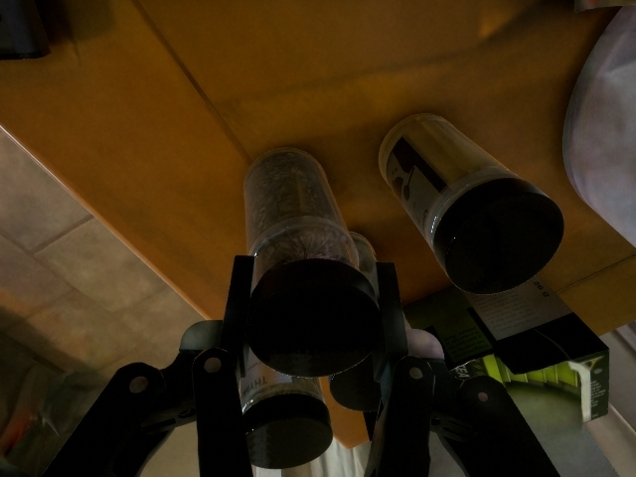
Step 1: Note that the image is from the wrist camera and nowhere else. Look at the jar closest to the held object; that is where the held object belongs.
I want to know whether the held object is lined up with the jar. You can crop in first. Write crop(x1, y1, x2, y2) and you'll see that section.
crop(190, 200, 420, 430)
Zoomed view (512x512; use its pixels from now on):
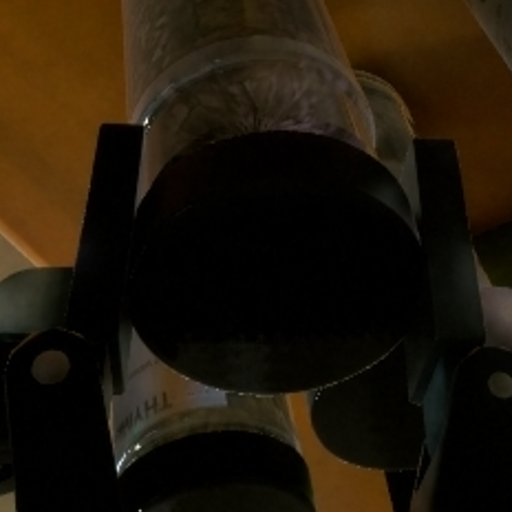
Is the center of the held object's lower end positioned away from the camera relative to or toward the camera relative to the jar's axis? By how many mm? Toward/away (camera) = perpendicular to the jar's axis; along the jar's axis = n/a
2 mm away
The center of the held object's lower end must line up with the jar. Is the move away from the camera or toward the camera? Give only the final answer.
Toward
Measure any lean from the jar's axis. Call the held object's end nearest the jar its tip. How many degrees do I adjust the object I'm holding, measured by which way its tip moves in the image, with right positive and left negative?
-4.7°
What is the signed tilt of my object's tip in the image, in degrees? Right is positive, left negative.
4.7°
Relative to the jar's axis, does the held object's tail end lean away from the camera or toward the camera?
Toward
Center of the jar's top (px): [255, 161]
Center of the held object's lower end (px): [273, 243]
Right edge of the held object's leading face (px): [413, 219]
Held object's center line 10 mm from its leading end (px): [278, 289]
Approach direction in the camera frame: [-0.17, -0.56, 0.81]
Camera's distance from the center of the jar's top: 16.1 cm
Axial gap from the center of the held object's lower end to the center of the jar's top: 18 mm
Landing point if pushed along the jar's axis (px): [257, 171]
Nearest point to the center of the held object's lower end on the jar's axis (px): [271, 232]
